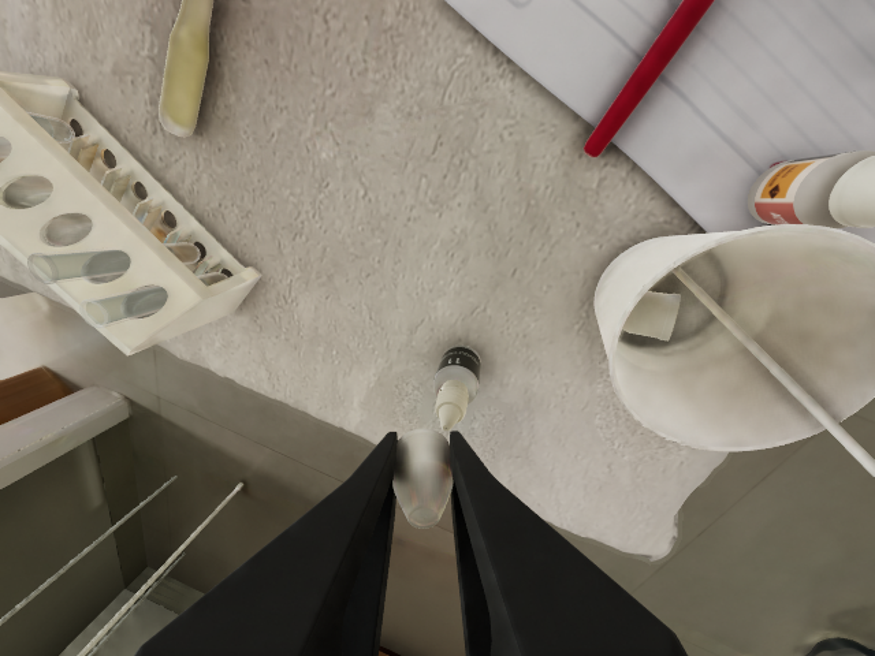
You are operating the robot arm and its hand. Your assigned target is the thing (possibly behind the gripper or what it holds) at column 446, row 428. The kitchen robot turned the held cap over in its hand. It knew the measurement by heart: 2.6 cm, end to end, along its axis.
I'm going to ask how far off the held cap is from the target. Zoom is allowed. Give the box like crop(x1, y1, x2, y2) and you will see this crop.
crop(330, 370, 500, 540)
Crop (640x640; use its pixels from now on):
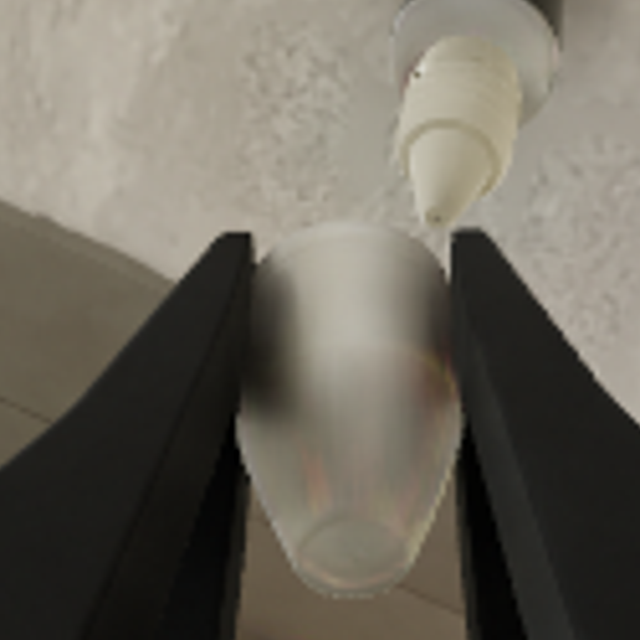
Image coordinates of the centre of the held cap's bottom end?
(348, 301)
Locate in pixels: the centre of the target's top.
(436, 218)
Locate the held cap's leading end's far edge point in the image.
(326, 381)
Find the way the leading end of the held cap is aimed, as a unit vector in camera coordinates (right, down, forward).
[-0.06, -0.37, 0.93]
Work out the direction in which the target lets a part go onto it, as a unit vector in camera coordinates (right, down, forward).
[0.21, -0.37, 0.91]
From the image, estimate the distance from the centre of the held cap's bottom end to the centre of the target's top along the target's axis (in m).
0.0157 m
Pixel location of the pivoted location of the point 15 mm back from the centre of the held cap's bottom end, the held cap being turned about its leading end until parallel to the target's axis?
(302, 435)
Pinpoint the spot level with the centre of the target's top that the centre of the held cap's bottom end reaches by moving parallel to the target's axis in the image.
(385, 194)
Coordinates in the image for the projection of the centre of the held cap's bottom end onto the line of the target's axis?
(406, 329)
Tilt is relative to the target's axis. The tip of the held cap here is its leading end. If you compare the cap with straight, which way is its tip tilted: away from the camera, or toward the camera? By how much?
Away from the camera, 4.4 degrees
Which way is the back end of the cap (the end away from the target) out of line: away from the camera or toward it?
Toward it
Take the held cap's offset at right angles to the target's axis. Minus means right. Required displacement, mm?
-5.9 mm
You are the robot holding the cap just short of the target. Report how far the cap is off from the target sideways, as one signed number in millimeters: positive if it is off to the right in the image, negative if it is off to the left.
-5.9 mm
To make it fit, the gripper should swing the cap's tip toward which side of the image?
Right
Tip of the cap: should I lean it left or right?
Right.
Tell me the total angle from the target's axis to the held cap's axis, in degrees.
15.5 degrees
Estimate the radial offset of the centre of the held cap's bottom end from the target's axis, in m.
0.0060 m
